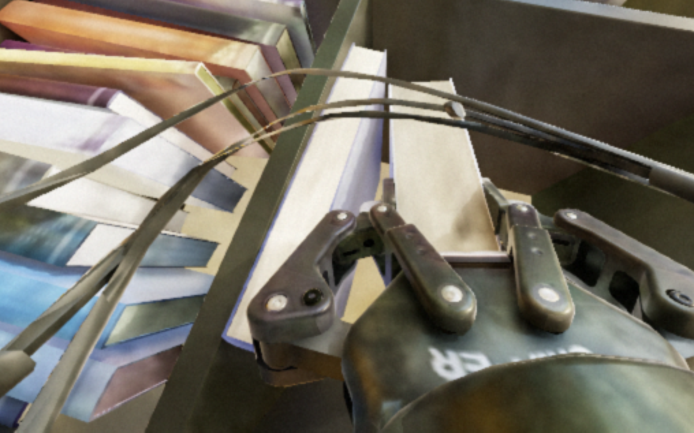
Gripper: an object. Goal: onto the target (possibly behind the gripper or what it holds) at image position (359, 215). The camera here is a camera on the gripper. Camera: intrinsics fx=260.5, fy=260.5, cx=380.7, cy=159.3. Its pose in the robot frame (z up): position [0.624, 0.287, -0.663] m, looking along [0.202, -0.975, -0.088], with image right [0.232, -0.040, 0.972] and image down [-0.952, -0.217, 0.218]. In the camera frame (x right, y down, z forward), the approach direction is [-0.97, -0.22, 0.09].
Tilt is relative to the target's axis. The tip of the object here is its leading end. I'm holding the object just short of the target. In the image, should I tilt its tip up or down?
Up

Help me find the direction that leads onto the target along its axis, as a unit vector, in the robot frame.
[0.00, 0.00, -1.00]

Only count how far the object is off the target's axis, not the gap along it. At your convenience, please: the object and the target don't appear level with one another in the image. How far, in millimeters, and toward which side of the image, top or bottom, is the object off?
Toward the bottom, 21 mm

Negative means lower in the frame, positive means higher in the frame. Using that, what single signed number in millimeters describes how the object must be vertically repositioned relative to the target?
+21 mm

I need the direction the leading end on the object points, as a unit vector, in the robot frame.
[-0.26, 0.02, -0.97]

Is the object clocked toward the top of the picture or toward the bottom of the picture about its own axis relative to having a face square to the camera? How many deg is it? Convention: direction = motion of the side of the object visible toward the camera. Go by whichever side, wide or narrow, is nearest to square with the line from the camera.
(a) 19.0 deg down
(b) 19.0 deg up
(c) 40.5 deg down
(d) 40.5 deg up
b

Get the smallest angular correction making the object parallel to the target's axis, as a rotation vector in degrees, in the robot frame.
[-1, -15, 0]

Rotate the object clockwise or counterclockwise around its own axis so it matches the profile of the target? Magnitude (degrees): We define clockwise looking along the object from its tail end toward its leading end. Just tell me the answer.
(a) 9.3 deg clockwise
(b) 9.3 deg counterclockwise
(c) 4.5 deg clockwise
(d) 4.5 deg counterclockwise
b

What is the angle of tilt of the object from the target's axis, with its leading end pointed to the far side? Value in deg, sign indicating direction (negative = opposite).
-0.2

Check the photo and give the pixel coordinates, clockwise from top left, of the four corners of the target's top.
[387, 47], [380, 178], [343, 317], [281, 357]

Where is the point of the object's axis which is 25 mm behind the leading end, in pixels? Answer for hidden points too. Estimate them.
[419, 245]

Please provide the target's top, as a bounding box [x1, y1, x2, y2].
[281, 47, 387, 357]

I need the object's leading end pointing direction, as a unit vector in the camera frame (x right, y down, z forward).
[-1.00, 0.03, 0.02]

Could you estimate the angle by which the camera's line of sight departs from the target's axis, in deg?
83.3

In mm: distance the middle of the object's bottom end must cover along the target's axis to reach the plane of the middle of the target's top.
40 mm

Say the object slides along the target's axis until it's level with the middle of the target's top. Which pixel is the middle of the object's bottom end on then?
[352, 236]

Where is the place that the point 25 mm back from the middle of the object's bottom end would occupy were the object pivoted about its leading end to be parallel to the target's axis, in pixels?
[418, 252]
